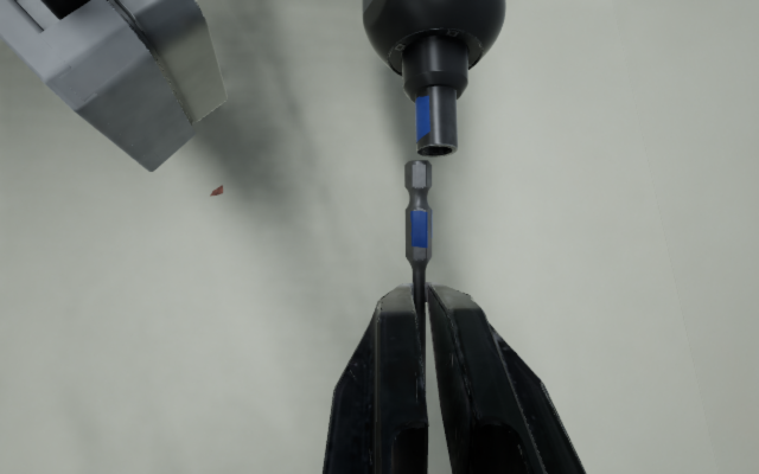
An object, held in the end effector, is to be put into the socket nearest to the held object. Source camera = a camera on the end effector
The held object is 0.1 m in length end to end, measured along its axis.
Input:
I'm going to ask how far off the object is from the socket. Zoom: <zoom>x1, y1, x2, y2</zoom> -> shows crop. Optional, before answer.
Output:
<zoom>360, 130, 500, 270</zoom>
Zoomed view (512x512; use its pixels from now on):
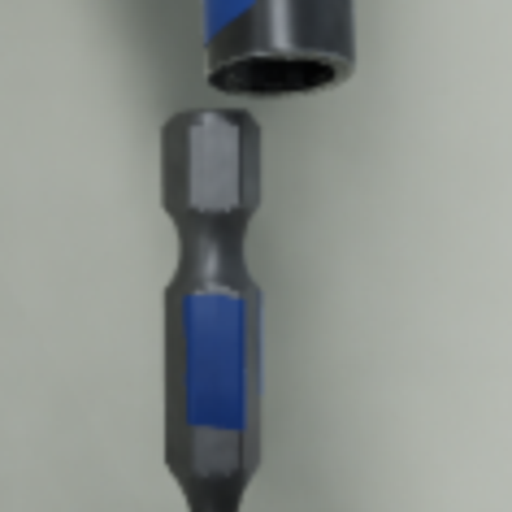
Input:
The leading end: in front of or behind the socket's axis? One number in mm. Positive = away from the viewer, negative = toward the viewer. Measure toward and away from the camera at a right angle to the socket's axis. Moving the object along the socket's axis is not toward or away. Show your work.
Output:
Leading end at (210, 111), socket at (281, 76)
Gap along the axis ≈ 1.2 mm
Pushed straight in, it lands at (210, 94)
Its miss has a component of 13.8 px away from the viewer
Scale that way ≈ 4.24 px/mm
Offset = 13.8 / 4.24 = 3.3 mm
Final answer: 3.3
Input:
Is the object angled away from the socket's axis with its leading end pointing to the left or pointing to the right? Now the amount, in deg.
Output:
1° right
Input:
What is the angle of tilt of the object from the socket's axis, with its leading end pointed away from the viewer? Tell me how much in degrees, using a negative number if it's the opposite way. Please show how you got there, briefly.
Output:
If it were straight, the object would be seen about 74° from end-on
It's seen about 87° from end-on
Its back end leans 87 - 74 = 13° away from the viewer, so its leading end points toward the viewer
Final answer: -13
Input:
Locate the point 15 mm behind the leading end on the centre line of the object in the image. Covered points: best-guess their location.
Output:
(212, 321)
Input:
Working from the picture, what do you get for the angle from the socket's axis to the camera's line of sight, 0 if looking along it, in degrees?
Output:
73
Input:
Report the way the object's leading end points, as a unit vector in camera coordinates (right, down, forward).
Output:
[-0.02, -0.99, -0.14]
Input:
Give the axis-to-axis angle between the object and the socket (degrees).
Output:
13
